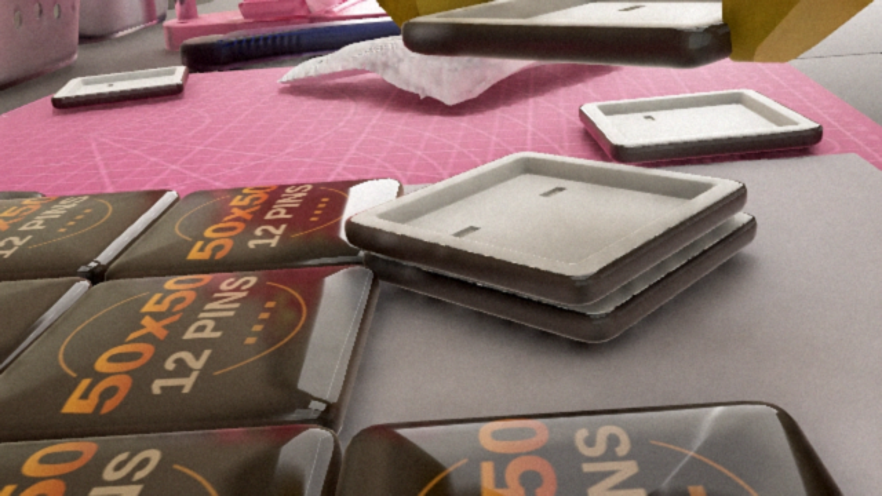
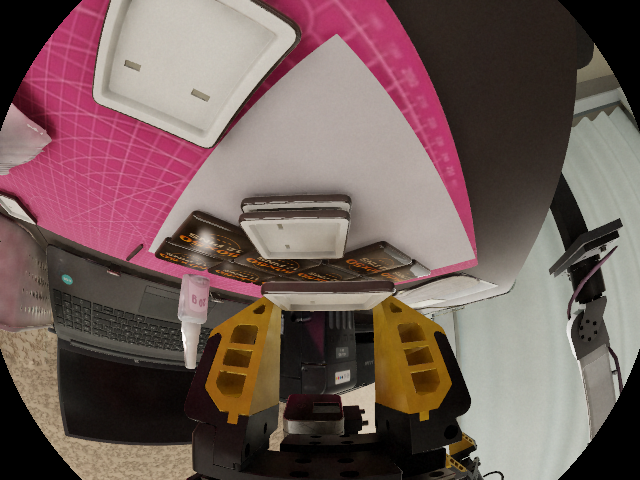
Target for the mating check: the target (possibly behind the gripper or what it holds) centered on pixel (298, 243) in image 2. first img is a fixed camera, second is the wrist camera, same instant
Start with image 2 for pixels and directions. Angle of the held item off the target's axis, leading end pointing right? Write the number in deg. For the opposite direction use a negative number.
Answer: 0

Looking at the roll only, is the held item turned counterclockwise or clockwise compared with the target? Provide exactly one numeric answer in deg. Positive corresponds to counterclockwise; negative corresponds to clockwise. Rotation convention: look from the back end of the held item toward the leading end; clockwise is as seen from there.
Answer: 0

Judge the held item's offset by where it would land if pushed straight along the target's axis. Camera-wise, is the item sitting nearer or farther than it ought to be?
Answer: nearer

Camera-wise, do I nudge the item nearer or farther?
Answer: farther

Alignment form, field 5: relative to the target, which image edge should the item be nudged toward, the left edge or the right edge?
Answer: Left edge

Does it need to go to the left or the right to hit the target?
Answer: left
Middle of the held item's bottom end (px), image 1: (631, 42)
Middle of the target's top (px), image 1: (544, 199)
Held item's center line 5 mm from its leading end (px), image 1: (630, 7)
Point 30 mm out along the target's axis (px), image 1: (536, 17)
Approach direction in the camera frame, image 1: [0.09, 0.93, 0.35]
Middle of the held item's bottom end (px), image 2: (327, 291)
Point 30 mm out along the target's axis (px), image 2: (296, 301)
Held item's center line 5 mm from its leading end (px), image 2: (327, 301)
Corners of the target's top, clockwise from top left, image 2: (234, 220), (352, 217), (344, 259), (262, 260)
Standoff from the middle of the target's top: 26 mm
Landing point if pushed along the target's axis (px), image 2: (326, 239)
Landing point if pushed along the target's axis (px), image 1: (632, 206)

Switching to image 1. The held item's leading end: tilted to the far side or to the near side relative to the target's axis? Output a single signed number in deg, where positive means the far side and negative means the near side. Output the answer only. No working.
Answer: 0

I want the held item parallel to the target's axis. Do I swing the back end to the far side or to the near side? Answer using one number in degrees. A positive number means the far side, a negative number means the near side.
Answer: 0

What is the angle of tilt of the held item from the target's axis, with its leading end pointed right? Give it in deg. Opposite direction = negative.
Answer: 0
